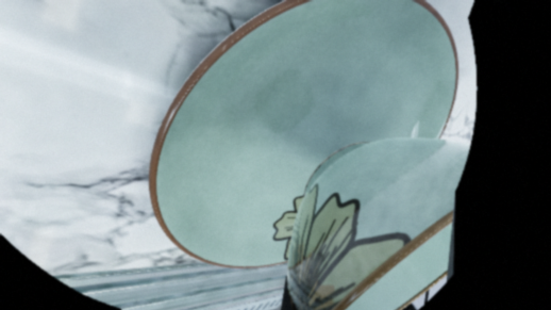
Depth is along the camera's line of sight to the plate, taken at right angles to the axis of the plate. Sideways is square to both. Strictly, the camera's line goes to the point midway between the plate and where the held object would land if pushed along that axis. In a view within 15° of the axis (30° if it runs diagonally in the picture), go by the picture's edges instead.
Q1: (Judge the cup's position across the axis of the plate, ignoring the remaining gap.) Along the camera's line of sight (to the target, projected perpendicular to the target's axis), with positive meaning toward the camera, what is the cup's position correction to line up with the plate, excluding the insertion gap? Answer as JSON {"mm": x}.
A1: {"mm": -18.7}
